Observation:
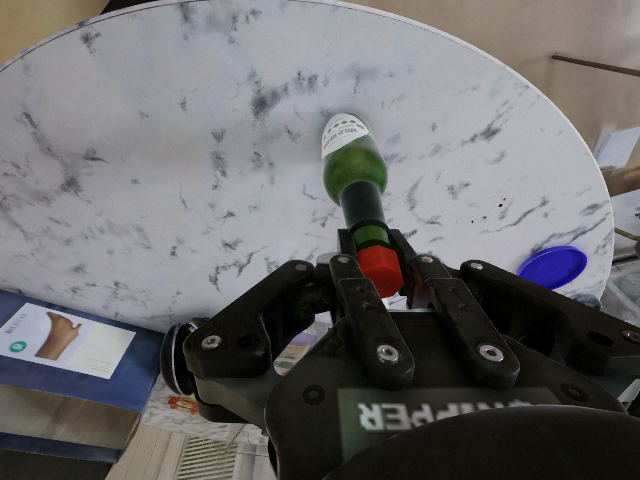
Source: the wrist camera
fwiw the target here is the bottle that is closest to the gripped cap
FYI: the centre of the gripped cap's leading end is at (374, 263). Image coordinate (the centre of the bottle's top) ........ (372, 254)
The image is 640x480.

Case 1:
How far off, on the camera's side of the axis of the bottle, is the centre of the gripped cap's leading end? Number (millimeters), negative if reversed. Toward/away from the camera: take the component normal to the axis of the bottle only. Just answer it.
-2

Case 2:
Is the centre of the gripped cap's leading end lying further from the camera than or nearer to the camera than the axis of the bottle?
Further

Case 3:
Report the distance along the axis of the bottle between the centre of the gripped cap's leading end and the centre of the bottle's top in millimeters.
5 mm

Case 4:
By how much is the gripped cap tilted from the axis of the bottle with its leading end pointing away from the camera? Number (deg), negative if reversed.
1

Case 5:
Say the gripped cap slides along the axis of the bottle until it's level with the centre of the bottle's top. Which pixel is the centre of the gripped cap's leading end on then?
(373, 257)

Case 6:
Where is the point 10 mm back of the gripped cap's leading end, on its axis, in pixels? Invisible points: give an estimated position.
(377, 277)

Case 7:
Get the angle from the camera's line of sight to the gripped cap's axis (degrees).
44°
